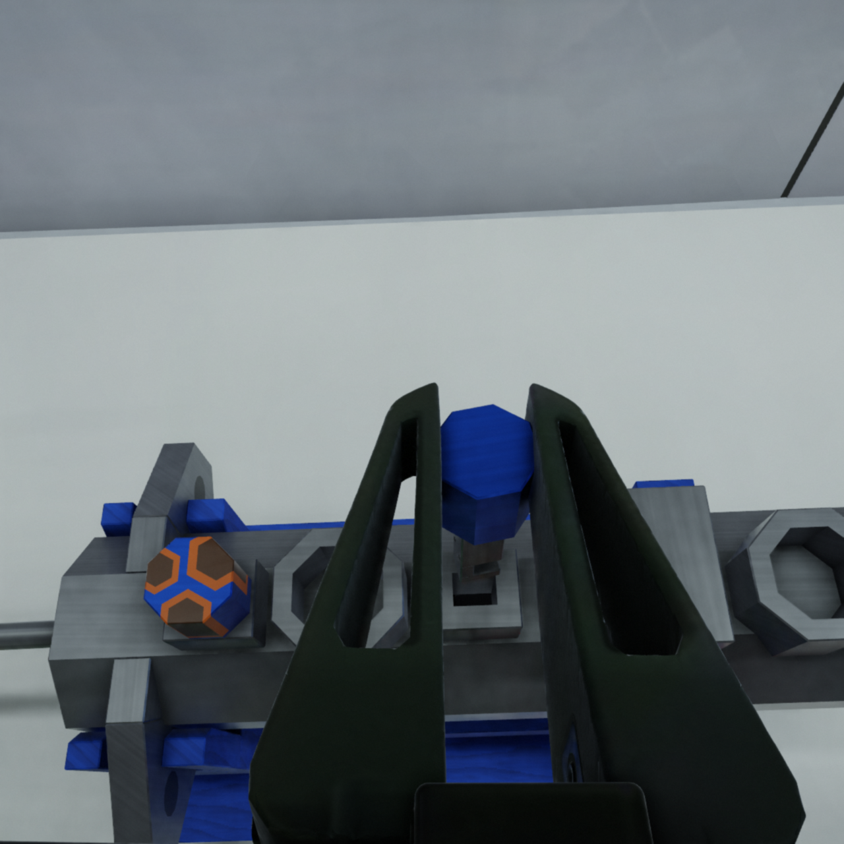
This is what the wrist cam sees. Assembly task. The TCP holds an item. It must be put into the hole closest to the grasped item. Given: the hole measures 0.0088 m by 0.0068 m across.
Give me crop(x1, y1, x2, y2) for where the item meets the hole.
crop(350, 460, 540, 650)
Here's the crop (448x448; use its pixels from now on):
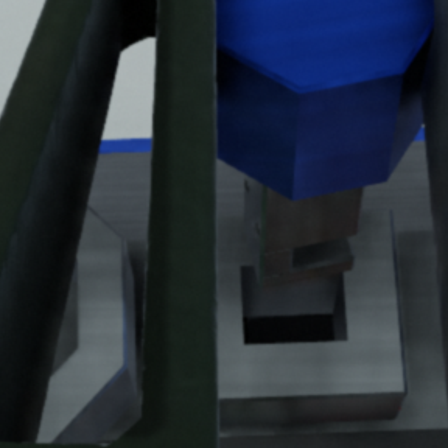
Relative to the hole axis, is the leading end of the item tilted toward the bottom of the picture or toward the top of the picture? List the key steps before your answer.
Leading end at (298, 247)
30 mm back along its center line: (312, 67)
If it were straight, that would be at (309, 133)
The difference has a component of 67.8 px toward the top of the picture
At about 13.89 px/mm, that's 67.8 / 13.89 = 4.9 mm
Its tail end leans asin(4.9 / 30) = 9° that way, so its leading end points toward the bottom of the picture
Answer: down
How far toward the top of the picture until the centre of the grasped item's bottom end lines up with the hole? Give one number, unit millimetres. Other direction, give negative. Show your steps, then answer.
Leading end at (298, 247), hole at (293, 303)
Gap along the axis ≈ 5.8 mm
Pushed straight in, it lands at (296, 264)
Its miss has a component of 38.1 px toward the top of the picture
Scale that way ≈ 11.69 px/mm
Offset = 38.1 / 11.69 = 3.3 mm
Answer: -3.3
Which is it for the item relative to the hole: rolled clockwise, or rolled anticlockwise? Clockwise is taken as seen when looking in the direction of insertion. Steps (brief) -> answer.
Across its leading end, its midline runs from (251, 257) to (345, 237)
Matched to the hole, that would run from (249, 249) to (347, 245)
So it's rolled about 10° anticlockwise
Answer: anticlockwise
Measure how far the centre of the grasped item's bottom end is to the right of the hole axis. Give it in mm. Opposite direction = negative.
+0.4
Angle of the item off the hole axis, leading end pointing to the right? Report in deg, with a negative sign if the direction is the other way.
-1
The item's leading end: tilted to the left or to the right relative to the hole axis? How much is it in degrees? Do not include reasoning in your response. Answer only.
1° left
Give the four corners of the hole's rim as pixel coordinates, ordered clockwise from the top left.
(239, 265), (342, 261), (348, 341), (243, 345)
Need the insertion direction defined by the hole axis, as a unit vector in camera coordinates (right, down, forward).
[0.04, 0.42, 0.91]
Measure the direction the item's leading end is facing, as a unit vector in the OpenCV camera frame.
[0.03, 0.56, 0.83]
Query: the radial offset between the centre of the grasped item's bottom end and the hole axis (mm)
3.3
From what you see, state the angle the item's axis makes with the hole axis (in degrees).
9
